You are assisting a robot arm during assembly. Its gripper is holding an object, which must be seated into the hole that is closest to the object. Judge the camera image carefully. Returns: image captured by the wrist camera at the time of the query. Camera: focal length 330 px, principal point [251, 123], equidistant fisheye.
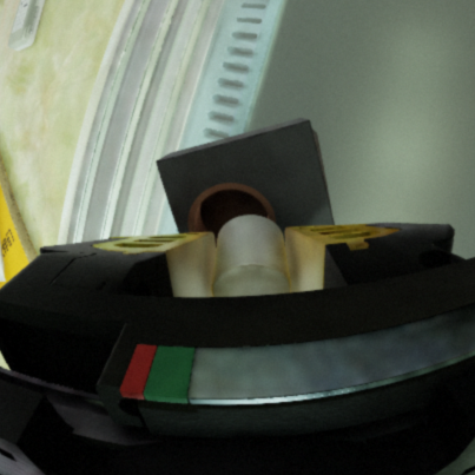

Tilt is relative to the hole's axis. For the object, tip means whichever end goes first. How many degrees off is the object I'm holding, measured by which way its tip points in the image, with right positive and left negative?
-2°

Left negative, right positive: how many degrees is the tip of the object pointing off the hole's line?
-2°

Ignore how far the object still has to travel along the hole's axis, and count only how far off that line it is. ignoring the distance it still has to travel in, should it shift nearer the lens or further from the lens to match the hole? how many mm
nearer the lens, 4.6 mm

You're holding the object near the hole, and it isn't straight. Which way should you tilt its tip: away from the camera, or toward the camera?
away

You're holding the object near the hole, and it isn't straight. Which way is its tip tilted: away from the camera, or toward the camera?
toward

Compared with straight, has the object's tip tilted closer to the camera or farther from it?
Closer to the camera.

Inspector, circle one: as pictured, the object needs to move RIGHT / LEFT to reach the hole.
Left

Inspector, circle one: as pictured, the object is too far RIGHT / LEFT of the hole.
Right

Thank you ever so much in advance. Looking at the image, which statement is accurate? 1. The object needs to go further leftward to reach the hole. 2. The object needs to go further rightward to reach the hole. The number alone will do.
1
